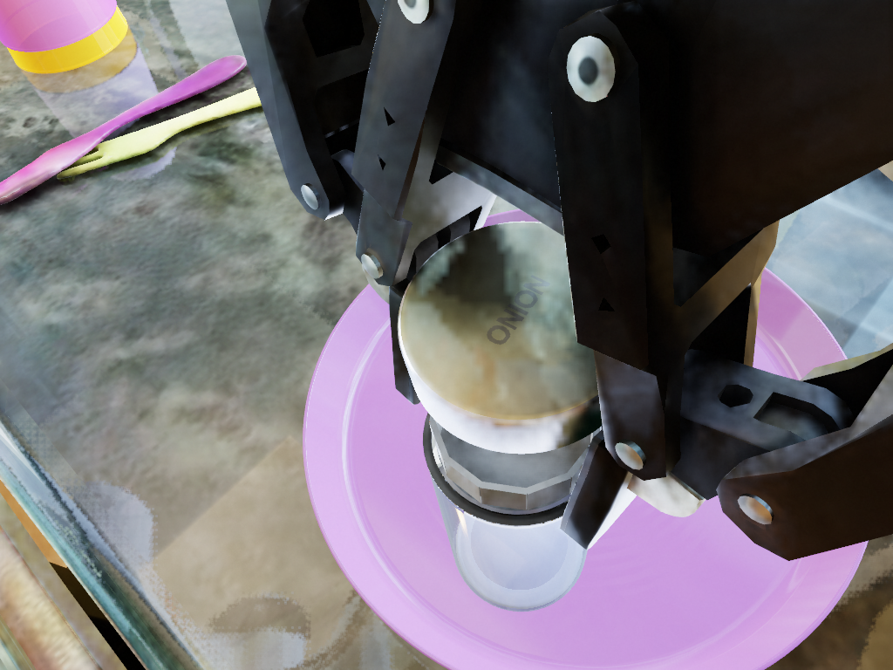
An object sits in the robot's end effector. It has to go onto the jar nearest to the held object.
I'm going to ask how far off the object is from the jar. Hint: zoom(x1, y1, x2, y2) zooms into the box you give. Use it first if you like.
zoom(320, 180, 700, 560)
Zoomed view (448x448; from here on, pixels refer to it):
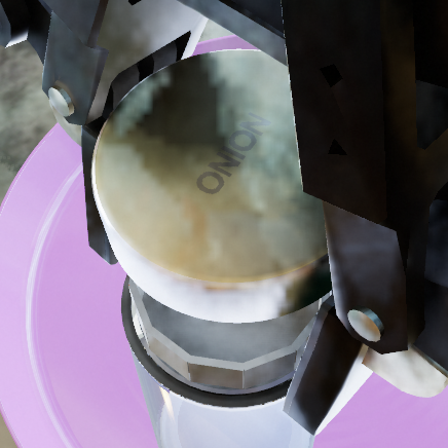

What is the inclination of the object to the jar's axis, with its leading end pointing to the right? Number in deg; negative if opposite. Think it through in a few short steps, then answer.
Leading end at [236, 198]
10 mm back along its center line: [233, 164]
If it were straight, that would be at [235, 162]
The difference has a component of 2.1 px to the left
At about 6.6 px/mm, that's 2.1 / 6.6 = 0.3 mm
Its back end leans asin(0.3 / 10) = 2° that way, so its leading end points to the right
=> 2

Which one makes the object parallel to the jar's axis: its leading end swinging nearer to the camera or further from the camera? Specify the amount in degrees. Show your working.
If it were straight, the object would be seen about 34° from end-on
It's seen about 32° from end-on
Its back end leans 34 - 32 = 2° nearer to the camera, so its leading end points further from the camera
=> Nearer, 2°

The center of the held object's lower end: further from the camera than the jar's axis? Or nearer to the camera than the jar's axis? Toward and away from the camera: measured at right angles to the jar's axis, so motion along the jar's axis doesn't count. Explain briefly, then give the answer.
Leading end at [236, 198], jar at [229, 274]
Gap along the axis ≈ 22.3 mm
Pushed straight on, it lands at [236, 266]
Its miss has a component of 8.1 px further from the camera
Scale that way ≈ 4.75 px/mm
Offset = 8.1 / 4.75 = 1.7 mm
=> Further

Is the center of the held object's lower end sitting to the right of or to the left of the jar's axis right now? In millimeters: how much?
Right, 1.4 mm

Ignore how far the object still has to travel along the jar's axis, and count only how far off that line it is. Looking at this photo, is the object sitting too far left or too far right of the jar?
It's sitting too far right.

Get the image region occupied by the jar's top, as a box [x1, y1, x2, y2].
[130, 191, 332, 369]

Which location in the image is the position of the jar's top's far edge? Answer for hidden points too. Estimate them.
[228, 191]

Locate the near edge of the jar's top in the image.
[231, 370]

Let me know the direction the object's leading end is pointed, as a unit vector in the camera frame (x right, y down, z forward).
[0.13, 0.54, 0.83]

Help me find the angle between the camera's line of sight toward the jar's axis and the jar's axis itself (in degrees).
29°

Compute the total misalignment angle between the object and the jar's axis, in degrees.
3°
